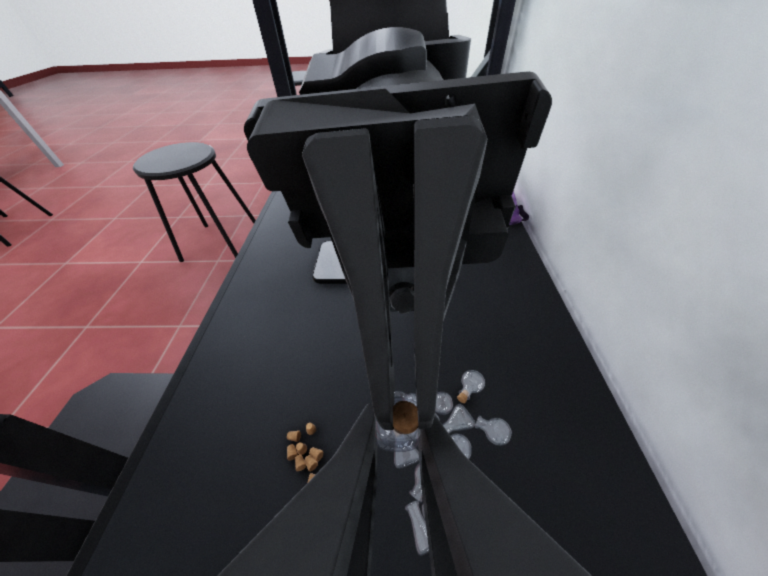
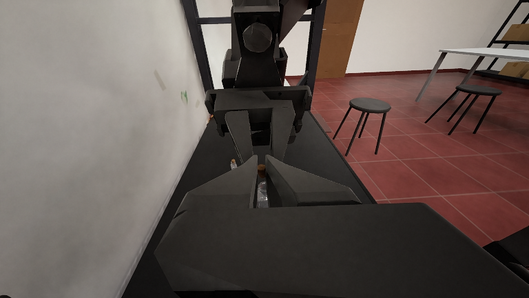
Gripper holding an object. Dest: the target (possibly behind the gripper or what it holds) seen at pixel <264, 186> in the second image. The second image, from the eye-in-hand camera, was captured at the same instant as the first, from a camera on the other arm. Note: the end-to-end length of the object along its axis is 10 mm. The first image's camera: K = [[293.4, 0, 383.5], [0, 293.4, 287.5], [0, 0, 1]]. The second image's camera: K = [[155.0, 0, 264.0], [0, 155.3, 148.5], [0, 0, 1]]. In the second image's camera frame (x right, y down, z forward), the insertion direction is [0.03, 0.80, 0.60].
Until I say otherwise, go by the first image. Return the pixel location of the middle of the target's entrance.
[397, 406]
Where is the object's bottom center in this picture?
[401, 424]
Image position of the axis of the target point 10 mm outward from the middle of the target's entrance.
[397, 392]
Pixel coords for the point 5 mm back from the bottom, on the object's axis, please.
[403, 419]
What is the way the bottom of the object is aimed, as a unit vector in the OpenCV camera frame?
[-0.09, 0.61, 0.79]
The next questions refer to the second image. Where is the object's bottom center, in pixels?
[262, 176]
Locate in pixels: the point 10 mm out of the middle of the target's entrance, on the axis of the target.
[264, 177]
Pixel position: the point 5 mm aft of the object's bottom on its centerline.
[261, 171]
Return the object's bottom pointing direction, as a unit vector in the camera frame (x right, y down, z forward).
[0.15, 0.83, 0.53]
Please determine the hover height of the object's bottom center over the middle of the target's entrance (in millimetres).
4
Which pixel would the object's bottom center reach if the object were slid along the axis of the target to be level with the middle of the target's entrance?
[263, 179]
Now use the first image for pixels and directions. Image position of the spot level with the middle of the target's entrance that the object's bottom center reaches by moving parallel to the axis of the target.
[401, 428]
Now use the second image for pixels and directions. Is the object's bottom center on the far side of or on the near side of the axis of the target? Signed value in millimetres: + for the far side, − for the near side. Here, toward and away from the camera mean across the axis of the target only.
6
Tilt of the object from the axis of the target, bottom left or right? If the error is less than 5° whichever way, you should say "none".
right
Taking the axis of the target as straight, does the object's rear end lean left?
yes
